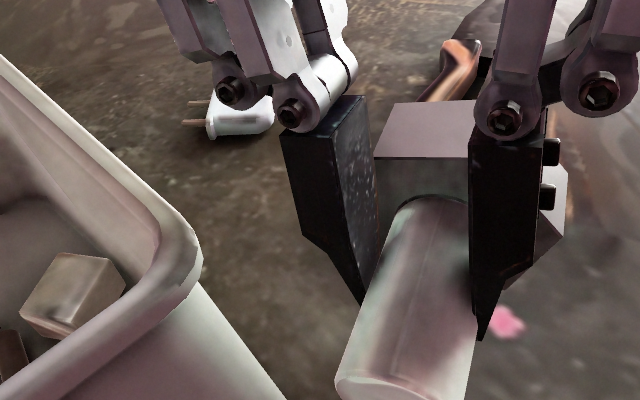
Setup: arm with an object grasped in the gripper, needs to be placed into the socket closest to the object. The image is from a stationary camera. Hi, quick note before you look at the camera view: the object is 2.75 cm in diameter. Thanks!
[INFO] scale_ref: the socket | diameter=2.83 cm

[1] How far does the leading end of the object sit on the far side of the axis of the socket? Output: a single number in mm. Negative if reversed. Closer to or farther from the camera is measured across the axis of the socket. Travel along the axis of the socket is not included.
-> -2
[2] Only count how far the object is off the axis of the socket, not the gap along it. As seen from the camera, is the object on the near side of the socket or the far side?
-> near
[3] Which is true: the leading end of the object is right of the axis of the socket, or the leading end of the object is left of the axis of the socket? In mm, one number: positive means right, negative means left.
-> 0
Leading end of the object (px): (443, 230)
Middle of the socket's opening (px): (443, 229)
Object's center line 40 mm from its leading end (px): (406, 359)
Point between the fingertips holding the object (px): (426, 324)
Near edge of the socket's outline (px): (452, 196)
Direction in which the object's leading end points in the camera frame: [0.36, -0.71, 0.61]
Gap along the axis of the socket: 1 mm
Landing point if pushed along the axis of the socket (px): (444, 226)
